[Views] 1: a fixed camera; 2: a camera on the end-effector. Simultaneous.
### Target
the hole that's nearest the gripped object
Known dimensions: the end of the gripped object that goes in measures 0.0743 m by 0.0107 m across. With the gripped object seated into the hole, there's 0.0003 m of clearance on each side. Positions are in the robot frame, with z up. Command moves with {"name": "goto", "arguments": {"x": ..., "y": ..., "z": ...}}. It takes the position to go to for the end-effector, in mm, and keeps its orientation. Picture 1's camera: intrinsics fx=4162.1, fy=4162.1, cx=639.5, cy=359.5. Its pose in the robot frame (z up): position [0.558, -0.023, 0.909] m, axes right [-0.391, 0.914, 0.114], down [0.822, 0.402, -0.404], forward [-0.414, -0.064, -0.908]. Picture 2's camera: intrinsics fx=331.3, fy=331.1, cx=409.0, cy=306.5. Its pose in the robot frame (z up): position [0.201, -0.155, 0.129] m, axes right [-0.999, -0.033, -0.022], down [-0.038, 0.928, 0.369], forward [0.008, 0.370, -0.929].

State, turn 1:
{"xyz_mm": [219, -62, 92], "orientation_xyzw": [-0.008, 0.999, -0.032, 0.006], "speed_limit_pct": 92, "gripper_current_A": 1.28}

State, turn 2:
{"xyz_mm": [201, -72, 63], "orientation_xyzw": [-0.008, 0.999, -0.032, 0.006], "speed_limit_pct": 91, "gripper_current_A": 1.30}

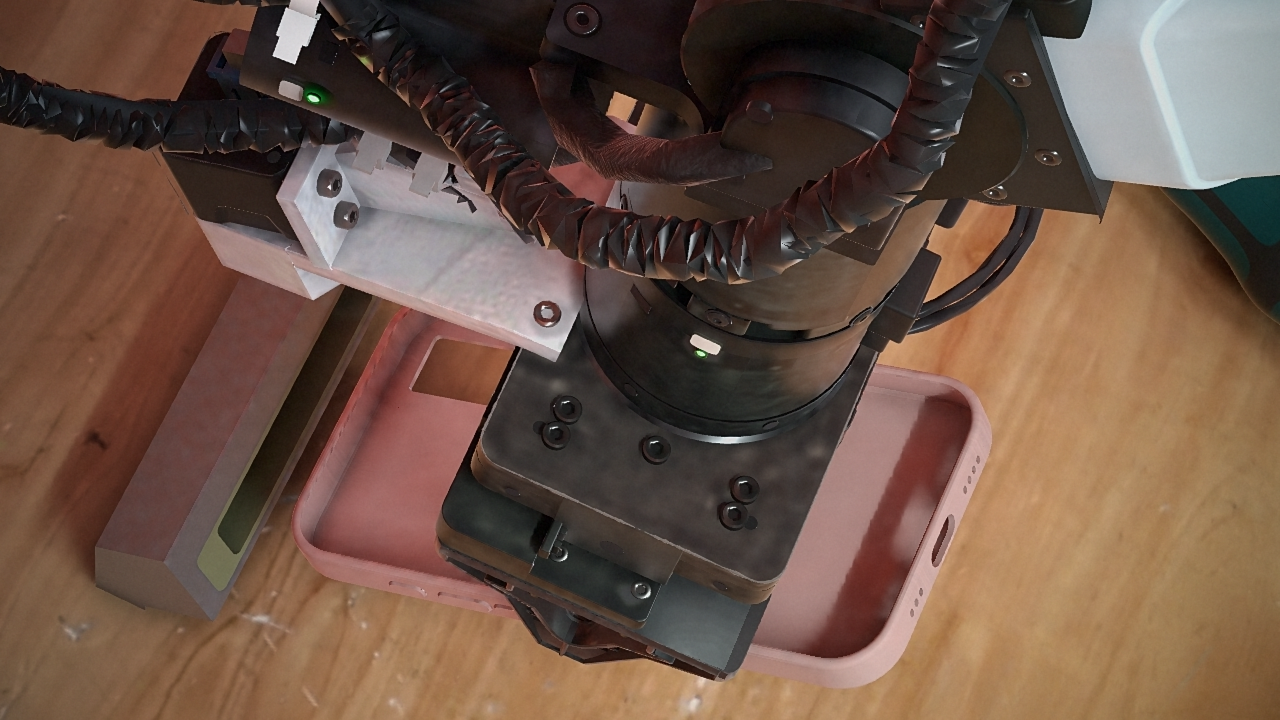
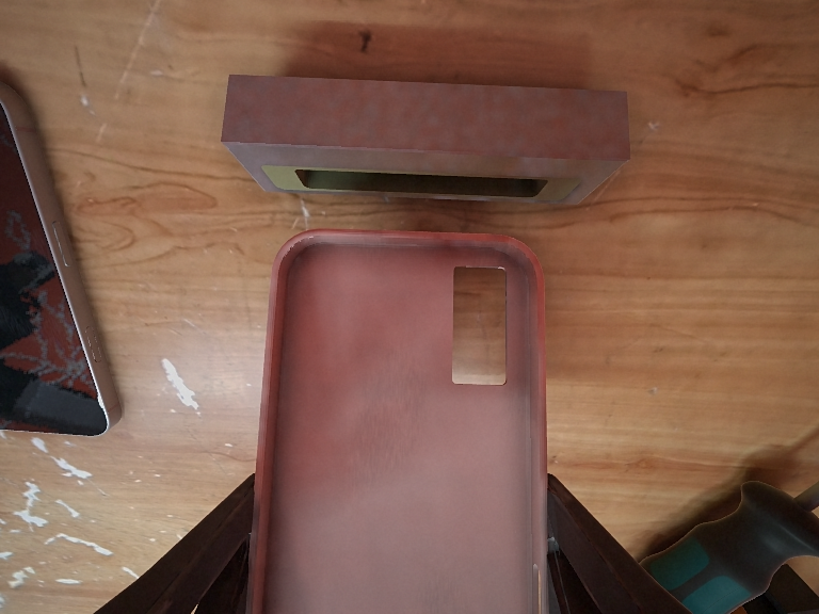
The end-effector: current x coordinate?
201 mm
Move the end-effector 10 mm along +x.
{"name": "goto", "arguments": {"x": 211, "y": -72, "z": 63}}
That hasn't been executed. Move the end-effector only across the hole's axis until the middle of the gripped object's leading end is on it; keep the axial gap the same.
{"name": "goto", "arguments": {"x": 198, "y": -70, "z": 60}}
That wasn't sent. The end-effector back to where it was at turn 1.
{"name": "goto", "arguments": {"x": 219, "y": -62, "z": 92}}
